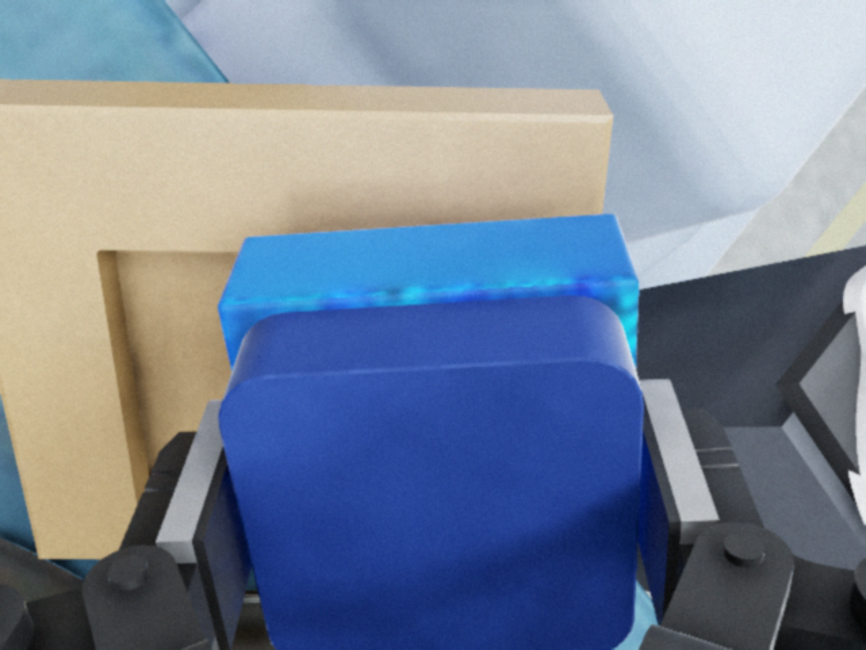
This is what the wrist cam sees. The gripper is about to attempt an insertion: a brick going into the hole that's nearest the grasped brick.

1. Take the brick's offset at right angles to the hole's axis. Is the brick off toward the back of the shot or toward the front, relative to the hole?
Toward the front

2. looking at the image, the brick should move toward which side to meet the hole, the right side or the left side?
the left side

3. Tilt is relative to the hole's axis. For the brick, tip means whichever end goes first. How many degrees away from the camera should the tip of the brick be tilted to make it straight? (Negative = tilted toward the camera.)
2°

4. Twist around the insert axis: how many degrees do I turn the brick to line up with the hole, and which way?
6°, clockwise

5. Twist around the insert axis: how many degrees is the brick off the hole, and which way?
6°, counterclockwise
